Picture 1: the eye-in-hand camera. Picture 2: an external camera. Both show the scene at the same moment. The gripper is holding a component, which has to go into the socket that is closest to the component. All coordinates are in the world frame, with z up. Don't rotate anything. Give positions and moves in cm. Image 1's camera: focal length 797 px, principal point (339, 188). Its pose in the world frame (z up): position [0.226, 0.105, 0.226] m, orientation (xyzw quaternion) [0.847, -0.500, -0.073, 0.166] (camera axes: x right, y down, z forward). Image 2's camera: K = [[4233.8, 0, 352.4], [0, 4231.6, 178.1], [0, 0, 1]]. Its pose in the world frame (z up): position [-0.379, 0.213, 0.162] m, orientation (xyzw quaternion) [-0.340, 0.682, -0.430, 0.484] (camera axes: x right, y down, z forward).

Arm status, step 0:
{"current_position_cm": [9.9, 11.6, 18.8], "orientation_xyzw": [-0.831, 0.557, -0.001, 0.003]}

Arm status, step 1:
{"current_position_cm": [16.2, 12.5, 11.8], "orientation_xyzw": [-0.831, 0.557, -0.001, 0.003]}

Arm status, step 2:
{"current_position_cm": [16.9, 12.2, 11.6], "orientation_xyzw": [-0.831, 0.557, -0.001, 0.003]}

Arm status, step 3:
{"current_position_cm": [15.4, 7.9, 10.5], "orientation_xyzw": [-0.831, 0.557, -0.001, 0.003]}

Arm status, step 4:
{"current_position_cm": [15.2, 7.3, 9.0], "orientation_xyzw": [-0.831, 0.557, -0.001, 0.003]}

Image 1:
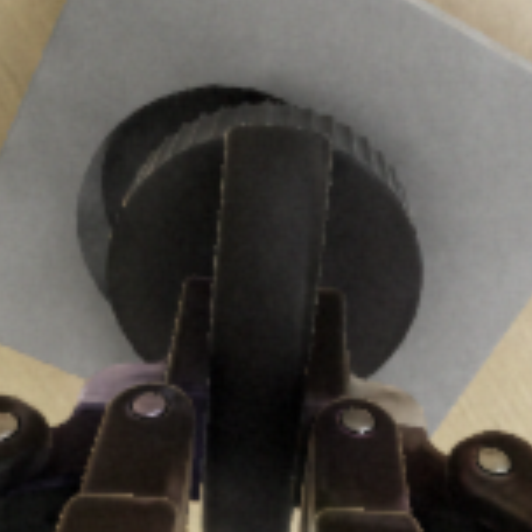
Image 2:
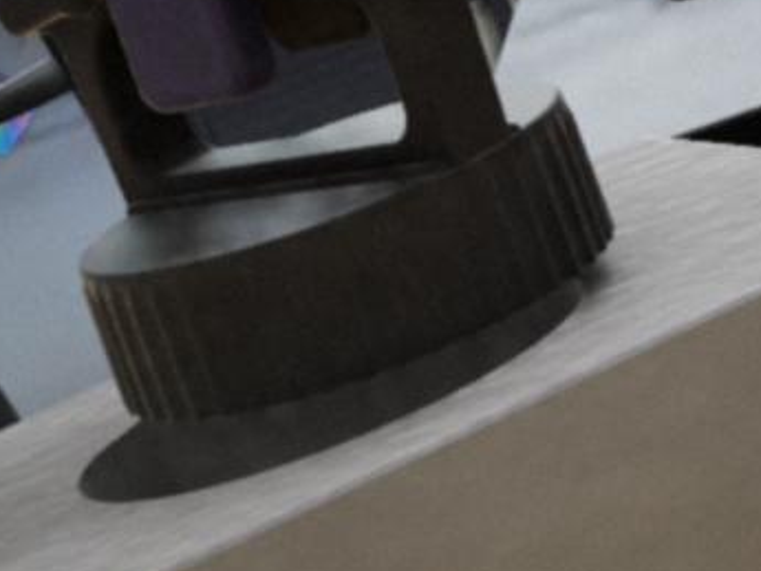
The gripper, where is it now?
[15.2, 7.3, 9.0]
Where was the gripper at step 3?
[15.4, 7.9, 10.5]
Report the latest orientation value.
[-0.831, 0.557, -0.001, 0.003]
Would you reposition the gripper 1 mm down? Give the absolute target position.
[15.2, 7.3, 8.9]
